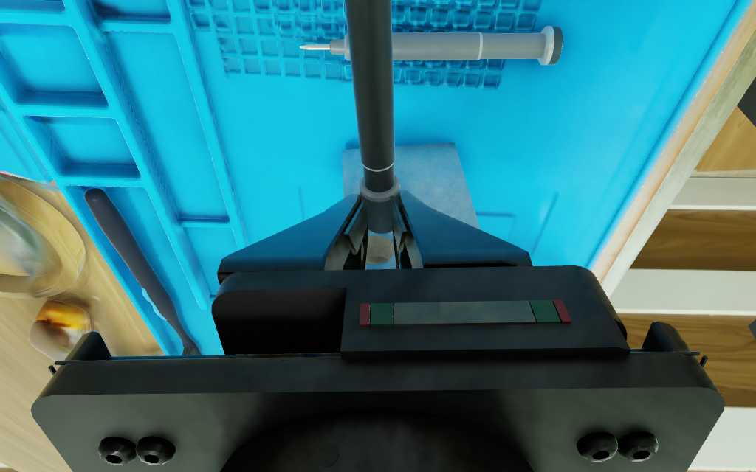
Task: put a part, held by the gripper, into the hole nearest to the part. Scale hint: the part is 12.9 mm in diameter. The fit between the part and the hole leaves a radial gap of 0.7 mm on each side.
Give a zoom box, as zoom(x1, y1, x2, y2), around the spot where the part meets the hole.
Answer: zoom(280, 90, 510, 320)
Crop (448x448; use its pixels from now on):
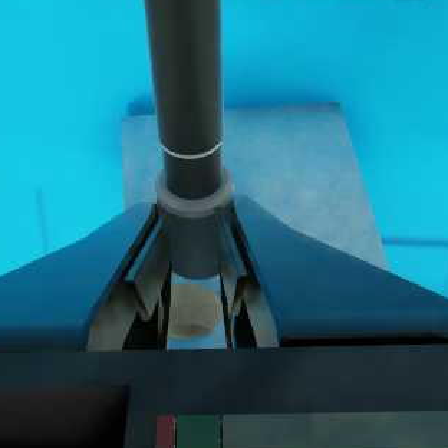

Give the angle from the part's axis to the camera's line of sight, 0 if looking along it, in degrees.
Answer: 39

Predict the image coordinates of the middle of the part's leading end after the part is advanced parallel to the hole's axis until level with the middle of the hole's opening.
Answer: (200, 318)

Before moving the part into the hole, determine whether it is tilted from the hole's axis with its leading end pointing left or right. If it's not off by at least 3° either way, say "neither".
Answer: neither

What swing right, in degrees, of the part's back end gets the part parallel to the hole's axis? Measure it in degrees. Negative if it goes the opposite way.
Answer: 1

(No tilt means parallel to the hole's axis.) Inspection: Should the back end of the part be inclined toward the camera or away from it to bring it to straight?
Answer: The back end should be inclined 5° away from the camera.

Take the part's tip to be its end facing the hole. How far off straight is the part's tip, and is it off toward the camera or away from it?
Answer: 5°, away from the camera

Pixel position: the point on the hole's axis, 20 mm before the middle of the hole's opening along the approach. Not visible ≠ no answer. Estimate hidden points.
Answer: (182, 239)

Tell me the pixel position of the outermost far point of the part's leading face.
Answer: (197, 226)

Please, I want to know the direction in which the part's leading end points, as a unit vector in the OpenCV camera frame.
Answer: [0.05, 0.60, 0.80]

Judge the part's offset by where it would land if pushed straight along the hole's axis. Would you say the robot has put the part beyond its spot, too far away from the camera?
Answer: No

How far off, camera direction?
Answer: 2.1 mm too close to the camera.

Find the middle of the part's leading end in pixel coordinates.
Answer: (198, 254)

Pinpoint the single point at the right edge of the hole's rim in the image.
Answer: (222, 309)

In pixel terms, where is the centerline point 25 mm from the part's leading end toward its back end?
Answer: (192, 156)

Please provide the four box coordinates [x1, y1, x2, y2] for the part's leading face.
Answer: [162, 226, 234, 282]

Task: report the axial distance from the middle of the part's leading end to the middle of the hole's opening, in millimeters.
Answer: 18.2

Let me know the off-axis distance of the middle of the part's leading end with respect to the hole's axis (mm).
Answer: 3.5

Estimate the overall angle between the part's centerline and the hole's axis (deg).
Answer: 5
